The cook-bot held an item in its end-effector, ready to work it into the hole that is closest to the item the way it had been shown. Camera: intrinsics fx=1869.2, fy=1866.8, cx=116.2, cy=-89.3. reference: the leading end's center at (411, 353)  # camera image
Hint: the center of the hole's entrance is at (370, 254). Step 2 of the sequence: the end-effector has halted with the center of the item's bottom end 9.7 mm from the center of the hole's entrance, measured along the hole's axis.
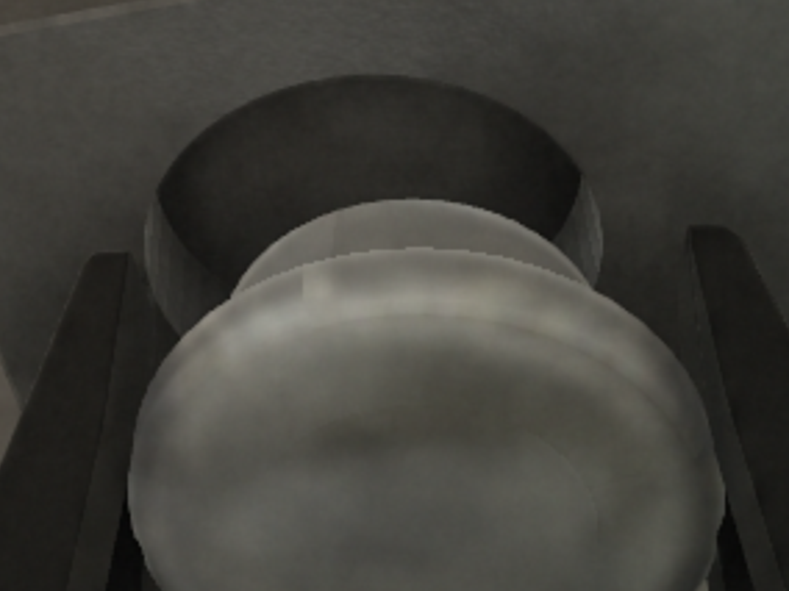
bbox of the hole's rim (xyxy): [144, 75, 601, 412]
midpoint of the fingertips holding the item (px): (406, 274)
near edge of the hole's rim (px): (356, 74)
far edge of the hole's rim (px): (382, 413)
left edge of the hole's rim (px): (145, 265)
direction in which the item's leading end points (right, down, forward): [0.10, -0.48, 0.87]
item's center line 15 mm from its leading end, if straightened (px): (424, 506)
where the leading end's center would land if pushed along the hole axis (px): (404, 267)
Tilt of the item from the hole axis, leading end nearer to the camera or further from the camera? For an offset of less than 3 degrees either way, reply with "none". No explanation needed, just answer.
further
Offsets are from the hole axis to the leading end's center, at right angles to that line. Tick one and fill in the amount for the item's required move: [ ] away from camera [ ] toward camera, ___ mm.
Toward camera, 1.6 mm
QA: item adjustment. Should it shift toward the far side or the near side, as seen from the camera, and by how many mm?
Near side, 1.6 mm
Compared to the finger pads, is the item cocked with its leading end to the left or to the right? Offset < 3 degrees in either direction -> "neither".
neither
